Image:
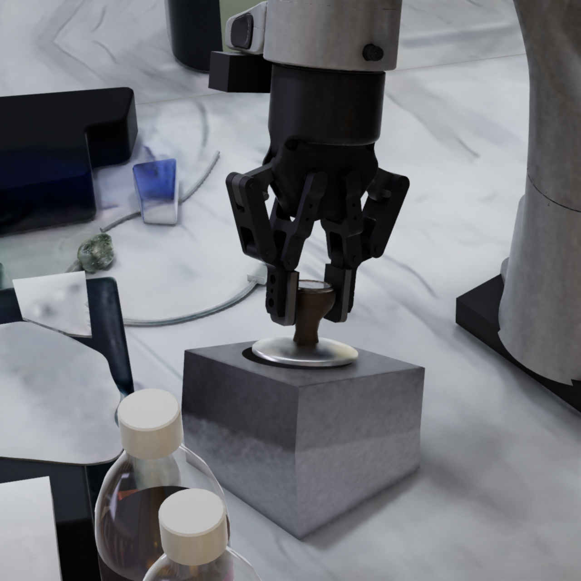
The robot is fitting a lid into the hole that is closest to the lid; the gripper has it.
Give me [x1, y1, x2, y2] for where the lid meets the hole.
[190, 180, 420, 410]
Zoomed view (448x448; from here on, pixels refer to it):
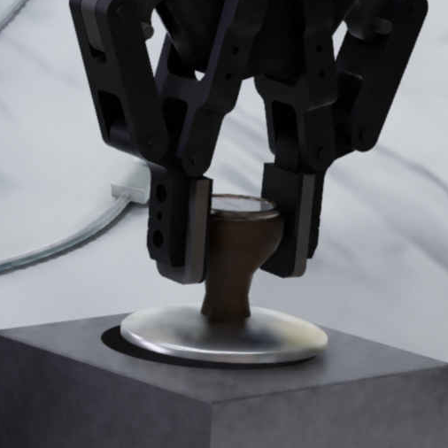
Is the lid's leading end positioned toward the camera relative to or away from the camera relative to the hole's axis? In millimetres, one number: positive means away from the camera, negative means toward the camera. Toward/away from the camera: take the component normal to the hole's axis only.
-1
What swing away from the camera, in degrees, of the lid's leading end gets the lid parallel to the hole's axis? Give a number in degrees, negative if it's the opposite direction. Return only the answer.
-1
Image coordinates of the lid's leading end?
(223, 337)
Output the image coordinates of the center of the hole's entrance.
(209, 343)
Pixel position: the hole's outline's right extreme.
(318, 351)
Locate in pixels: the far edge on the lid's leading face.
(225, 314)
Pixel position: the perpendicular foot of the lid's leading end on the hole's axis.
(210, 336)
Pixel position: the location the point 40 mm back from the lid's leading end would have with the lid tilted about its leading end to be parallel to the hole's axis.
(231, 225)
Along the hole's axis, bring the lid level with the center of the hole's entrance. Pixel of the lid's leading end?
(223, 345)
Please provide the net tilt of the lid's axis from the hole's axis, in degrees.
1°
